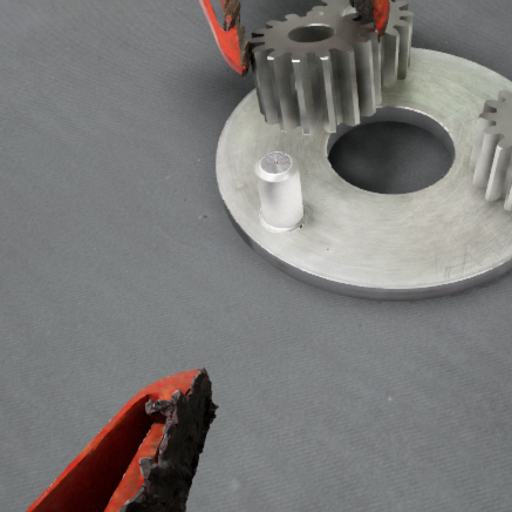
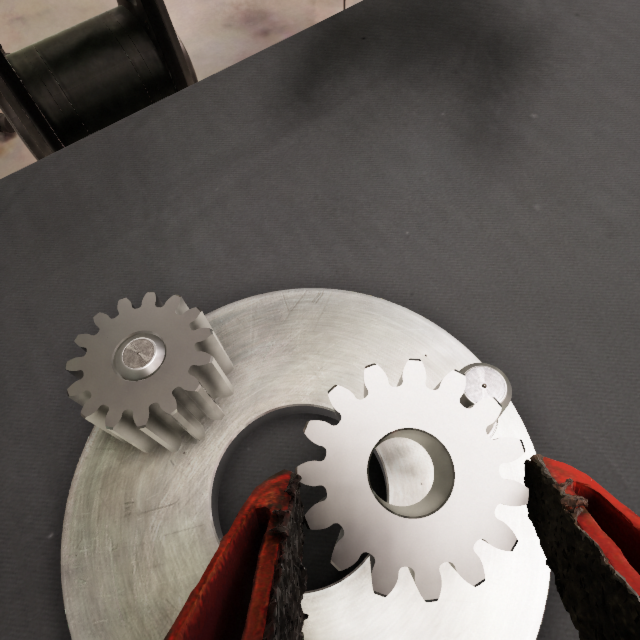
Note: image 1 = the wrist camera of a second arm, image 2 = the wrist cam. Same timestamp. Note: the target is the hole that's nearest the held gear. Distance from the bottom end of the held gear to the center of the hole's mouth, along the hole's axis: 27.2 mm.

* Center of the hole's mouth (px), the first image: (390, 147)
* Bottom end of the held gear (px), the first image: (321, 104)
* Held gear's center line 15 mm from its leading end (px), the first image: (315, 63)
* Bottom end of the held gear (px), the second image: (400, 471)
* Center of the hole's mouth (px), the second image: (298, 490)
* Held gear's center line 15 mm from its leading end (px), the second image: (405, 471)
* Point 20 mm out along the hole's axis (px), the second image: (288, 475)
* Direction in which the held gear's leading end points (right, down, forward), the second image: [0.08, 0.29, 0.95]
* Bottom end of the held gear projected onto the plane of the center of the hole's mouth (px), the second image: (395, 492)
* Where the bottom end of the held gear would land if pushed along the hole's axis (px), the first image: (324, 162)
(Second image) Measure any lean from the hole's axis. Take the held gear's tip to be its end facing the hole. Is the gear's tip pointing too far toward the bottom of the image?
No
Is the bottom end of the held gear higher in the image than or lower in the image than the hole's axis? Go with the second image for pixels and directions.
Lower
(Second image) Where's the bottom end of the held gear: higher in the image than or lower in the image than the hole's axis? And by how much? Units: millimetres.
0.9 mm lower
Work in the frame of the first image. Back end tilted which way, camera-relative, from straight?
Away from the camera.
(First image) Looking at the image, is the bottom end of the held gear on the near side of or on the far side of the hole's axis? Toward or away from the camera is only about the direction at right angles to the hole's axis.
Near side
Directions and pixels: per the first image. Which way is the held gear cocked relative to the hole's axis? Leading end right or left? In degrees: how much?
4° right
